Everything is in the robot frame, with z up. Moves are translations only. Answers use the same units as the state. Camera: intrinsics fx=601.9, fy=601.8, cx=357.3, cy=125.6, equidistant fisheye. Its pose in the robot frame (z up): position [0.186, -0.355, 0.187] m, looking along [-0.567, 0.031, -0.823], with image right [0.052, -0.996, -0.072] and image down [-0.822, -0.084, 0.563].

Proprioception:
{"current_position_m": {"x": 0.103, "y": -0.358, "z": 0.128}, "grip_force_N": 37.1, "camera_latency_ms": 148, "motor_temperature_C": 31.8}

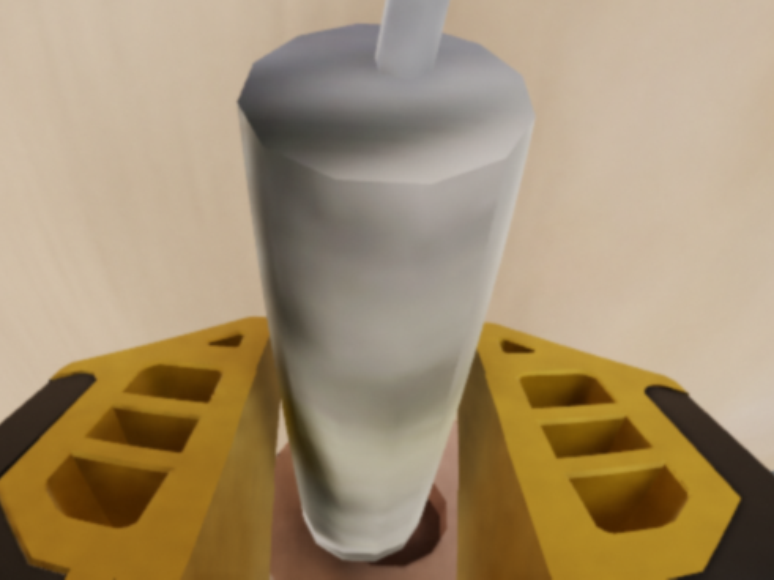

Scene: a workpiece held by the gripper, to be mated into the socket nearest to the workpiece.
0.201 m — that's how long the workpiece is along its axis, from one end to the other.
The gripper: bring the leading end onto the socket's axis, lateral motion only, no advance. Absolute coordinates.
{"x": 0.103, "y": -0.365, "z": 0.128}
